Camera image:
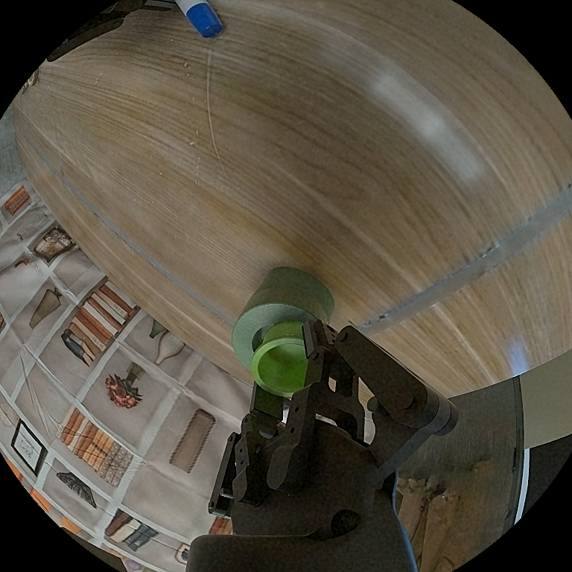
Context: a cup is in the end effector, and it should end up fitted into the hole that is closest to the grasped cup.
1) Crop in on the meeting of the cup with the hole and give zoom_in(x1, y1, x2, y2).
zoom_in(200, 270, 350, 420)
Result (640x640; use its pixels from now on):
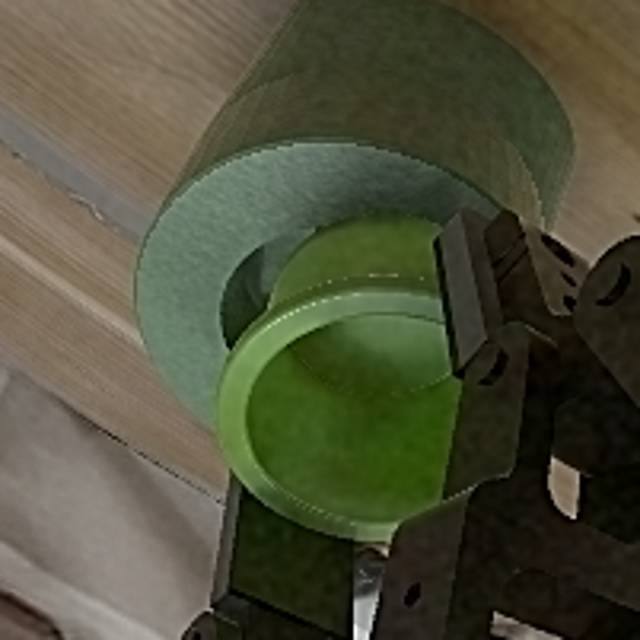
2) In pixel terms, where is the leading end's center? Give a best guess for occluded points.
(382, 307)
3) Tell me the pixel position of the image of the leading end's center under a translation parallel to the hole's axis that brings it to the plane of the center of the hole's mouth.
(384, 292)
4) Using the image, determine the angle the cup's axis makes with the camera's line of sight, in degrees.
33°
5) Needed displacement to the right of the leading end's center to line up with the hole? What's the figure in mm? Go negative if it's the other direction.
-7.3
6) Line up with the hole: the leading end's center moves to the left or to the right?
Left
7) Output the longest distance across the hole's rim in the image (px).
243 px
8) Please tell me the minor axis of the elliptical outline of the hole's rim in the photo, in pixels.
189 px
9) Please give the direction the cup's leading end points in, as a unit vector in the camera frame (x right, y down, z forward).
[0.01, -0.32, 0.95]
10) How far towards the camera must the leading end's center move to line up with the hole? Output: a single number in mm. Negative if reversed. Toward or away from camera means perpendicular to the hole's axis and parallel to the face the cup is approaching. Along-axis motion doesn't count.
-10.6
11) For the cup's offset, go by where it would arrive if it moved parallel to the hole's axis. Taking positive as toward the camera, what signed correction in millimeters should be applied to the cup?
-10.6 mm
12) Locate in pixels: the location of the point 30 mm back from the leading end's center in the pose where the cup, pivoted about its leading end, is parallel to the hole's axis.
(367, 417)
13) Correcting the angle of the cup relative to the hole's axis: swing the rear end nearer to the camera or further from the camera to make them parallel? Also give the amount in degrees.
Further, 4°
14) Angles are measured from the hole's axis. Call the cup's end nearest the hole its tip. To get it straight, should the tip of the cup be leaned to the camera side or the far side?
Lean it 4° to the camera side.
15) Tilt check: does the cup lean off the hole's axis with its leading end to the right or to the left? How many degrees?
Left, 4°
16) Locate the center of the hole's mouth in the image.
(339, 330)
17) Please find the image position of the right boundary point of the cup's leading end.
(490, 319)
